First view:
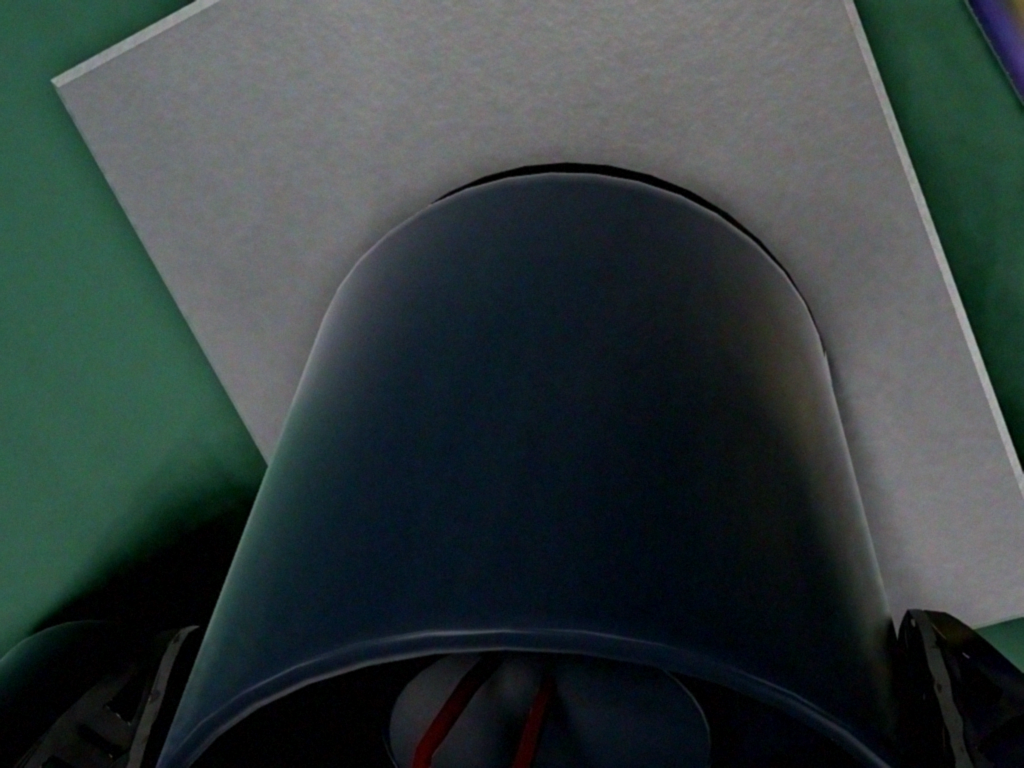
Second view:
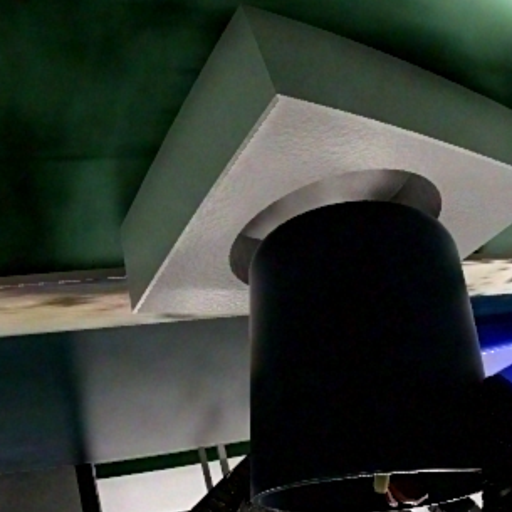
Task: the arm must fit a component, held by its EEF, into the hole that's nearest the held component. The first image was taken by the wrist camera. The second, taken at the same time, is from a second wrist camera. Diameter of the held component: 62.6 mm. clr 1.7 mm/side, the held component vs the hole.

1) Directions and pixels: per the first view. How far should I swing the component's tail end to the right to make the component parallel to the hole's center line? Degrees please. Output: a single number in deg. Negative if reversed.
-10

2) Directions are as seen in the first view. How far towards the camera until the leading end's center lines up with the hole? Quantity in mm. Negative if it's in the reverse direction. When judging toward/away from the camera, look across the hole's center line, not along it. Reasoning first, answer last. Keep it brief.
The first view: leading end at [566, 395], hole at [574, 411]
The second view: leading end at [353, 265], hole at [338, 239]
Let g be the gap along the axis, d the offset away from the first view's camera, and s the offset to the right in the first view
s ≈ -1.7 mm
In the first view it looks -1.6 mm out along the axis: 0.43 g + 0.9 d + 0.01 s = -1.6
In the second view it looks 8.9 mm out along the axis: 0.89 g - 0.46 d + 0.01 s = 8.9
Solving: g = 7.3 mm, d = -5.2 mm
Answer: -5.2

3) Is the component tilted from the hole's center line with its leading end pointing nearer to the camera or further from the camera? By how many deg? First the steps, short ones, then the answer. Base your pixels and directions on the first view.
Leading end at [566, 395]
50 mm back along its center line: [548, 717]
If it were straight, that would be at [480, 618]
The difference has a component of 78.2 px further from the camera
At about 9.13 px/mm, that's 78.2 / 9.13 = 8.6 mm
Its tail end leans asin(8.6 / 50) = 10° that way, so its leading end points nearer to the camera
Answer: Nearer, 10 deg
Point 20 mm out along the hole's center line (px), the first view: [549, 479]
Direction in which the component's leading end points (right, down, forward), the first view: [0.07, -0.58, 0.81]
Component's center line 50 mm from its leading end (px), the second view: [371, 426]
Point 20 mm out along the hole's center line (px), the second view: [359, 298]
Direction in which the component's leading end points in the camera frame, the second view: [-0.02, -0.88, 0.47]
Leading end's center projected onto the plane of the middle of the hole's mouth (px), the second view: [346, 244]
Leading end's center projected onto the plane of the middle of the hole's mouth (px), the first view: [574, 373]
